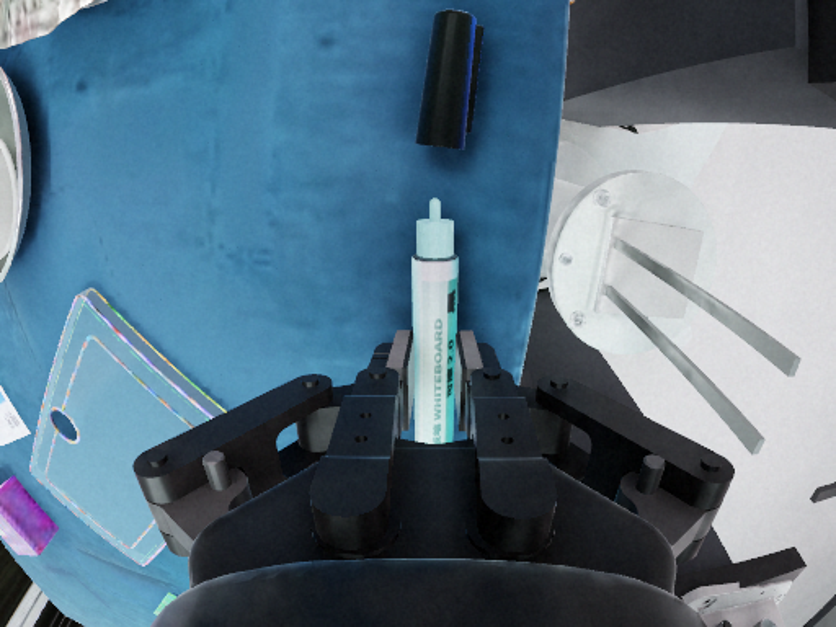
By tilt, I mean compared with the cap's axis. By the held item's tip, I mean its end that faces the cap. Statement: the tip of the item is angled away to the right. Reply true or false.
false
